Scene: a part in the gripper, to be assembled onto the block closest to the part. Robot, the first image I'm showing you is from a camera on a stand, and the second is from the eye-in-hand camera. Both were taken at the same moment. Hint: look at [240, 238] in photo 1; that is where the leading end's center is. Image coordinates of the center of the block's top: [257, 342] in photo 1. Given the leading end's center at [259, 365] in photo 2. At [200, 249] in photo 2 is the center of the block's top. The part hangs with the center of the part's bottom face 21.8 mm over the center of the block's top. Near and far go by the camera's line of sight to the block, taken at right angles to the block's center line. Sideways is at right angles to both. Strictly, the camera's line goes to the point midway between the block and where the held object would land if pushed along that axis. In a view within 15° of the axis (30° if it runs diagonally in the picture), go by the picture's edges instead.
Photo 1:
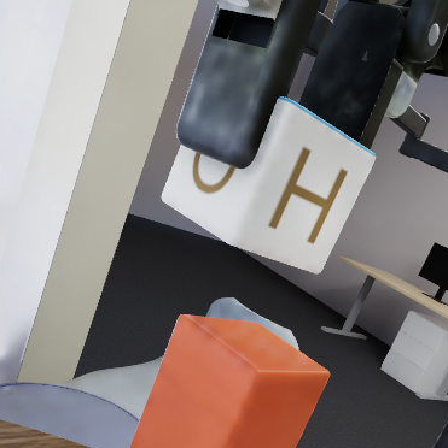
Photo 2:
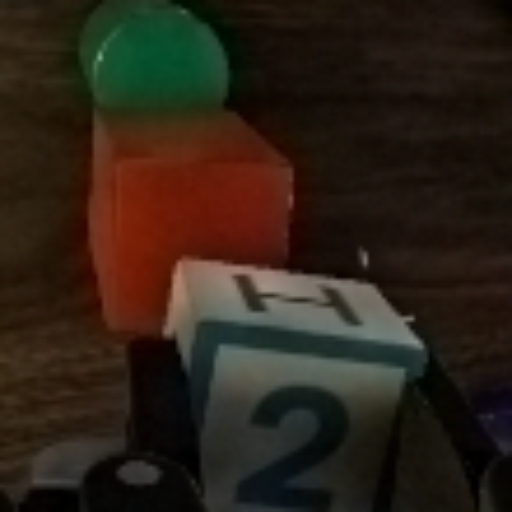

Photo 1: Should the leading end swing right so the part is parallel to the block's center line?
yes

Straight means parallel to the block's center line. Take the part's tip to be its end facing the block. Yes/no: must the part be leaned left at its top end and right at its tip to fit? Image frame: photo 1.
yes

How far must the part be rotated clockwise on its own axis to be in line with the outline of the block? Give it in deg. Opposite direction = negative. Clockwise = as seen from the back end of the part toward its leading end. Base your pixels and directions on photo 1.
-6

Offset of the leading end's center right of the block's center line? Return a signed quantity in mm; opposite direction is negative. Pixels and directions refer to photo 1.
-13.5

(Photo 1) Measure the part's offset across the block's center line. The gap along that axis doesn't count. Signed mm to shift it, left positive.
-13.5 mm

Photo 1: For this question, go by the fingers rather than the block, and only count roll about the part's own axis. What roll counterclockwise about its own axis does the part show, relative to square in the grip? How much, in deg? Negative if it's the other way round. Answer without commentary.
-6

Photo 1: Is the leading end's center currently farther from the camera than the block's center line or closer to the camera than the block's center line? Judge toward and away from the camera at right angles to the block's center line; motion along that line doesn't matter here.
farther

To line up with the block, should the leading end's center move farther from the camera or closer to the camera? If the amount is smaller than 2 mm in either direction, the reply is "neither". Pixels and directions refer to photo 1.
closer
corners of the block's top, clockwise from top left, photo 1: [177, 311], [257, 321], [334, 372], [257, 371]
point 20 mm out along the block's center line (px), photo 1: [288, 268]
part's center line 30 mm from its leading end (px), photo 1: [293, 115]
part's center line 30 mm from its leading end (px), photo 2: [293, 445]
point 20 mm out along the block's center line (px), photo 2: [219, 285]
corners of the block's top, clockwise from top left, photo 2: [114, 156], [296, 164], [280, 336], [105, 332]
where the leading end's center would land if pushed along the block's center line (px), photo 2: [235, 319]
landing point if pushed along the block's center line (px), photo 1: [208, 319]
